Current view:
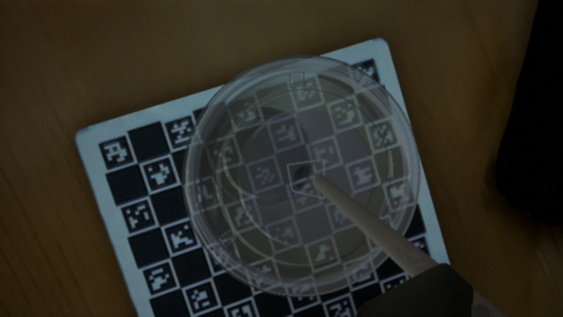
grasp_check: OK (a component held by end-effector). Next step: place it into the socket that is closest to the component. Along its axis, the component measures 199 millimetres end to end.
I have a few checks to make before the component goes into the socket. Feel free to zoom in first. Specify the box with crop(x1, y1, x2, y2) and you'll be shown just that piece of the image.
crop(260, 130, 360, 230)
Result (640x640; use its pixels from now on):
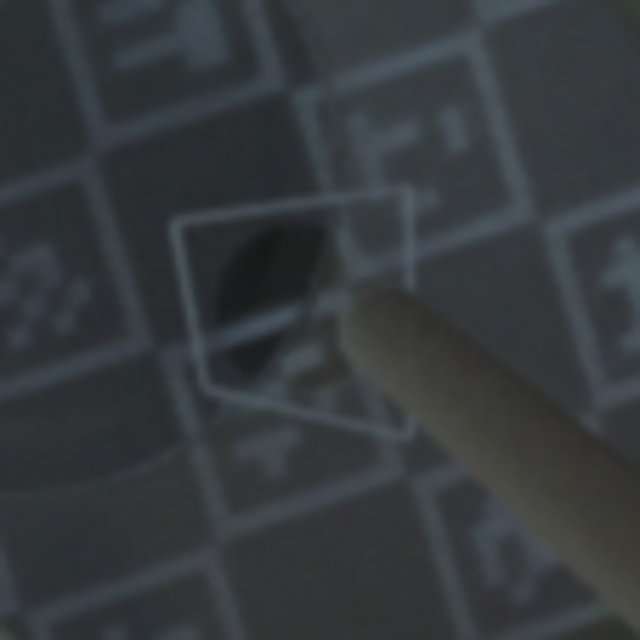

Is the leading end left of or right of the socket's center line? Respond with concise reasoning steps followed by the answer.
Leading end at (386, 332), socket at (324, 308)
Gap along the axis ≈ 2.5 mm
Pushed straight in, it lands at (377, 327)
Its miss has a component of 53.2 px right
Scale that way ≈ 15.19 px/mm
Offset = 53.2 / 15.19 = 3.5 mm
=> Right

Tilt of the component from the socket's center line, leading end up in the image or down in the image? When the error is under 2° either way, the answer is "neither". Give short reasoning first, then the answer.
Leading end at (386, 332)
50 mm back along its center line: (560, 479)
If it were straight, that would be at (607, 434)
The difference has a component of 44.7 px down in the image
At about 19.58 px/mm, that's 44.7 / 19.58 = 2.3 mm
Its back end leans asin(2.3 / 50) = 3° that way, so its leading end points up in the image
=> Up

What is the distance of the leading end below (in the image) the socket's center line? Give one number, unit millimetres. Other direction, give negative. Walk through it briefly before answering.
Leading end at (386, 332), socket at (324, 308)
Gap along the axis ≈ 2.5 mm
Pushed straight in, it lands at (377, 327)
Its miss has a component of 20.6 px down in the image
Scale that way ≈ 15.45 px/mm
Offset = 20.6 / 15.45 = 1.3 mm
=> +1.3
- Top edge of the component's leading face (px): (387, 285)
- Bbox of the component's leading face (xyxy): [339, 285, 432, 378]
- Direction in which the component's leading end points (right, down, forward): [-0.11, -0.11, 0.99]
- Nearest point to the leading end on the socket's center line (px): (332, 312)
